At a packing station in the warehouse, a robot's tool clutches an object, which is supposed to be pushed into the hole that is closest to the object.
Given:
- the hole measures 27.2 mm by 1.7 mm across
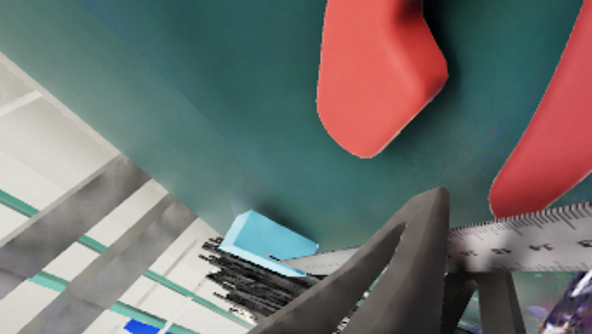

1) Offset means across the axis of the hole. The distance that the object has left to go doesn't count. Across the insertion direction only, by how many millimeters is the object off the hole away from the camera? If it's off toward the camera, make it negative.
-8 mm

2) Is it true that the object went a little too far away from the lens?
No

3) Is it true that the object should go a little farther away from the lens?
Yes

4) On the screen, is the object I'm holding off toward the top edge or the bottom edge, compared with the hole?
bottom

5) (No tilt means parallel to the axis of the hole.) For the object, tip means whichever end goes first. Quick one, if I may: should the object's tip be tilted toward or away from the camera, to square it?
Toward

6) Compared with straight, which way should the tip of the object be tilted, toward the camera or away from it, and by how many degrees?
Toward the camera, 10°

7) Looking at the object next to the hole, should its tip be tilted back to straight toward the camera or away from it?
Its tip should be tilted back toward the camera.

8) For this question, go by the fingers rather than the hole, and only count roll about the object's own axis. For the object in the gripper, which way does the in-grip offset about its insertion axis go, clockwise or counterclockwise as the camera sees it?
counterclockwise
